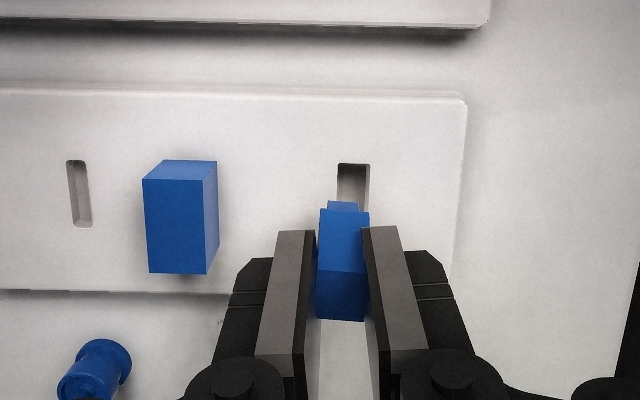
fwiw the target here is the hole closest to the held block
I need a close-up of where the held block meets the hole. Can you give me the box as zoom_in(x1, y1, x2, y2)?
zoom_in(240, 160, 450, 370)
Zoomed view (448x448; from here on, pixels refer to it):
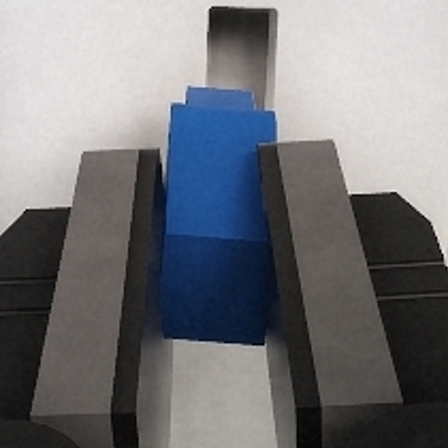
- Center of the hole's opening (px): (240, 93)
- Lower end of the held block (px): (211, 172)
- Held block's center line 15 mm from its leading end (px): (213, 235)
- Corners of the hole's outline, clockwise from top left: (207, 8), (276, 9), (271, 174), (205, 173)
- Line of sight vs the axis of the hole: 19.0 degrees
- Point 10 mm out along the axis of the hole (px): (244, 124)
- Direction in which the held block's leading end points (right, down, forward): [0.02, -0.31, 0.95]
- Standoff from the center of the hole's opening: 9.9 mm
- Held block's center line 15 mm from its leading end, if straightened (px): (215, 235)
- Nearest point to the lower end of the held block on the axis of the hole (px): (244, 124)
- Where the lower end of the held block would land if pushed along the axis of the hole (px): (209, 138)

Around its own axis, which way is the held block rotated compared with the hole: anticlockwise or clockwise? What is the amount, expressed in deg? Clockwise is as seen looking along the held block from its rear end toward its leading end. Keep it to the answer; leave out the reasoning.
Clockwise, 4.5 degrees

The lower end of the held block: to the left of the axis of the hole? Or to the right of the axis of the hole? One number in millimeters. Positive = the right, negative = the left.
-3.9

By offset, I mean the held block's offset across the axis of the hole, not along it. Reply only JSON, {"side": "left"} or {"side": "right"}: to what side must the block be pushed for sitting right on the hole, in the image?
{"side": "right"}

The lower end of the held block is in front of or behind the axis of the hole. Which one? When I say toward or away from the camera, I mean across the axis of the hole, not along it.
Behind

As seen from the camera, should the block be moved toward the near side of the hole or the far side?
near
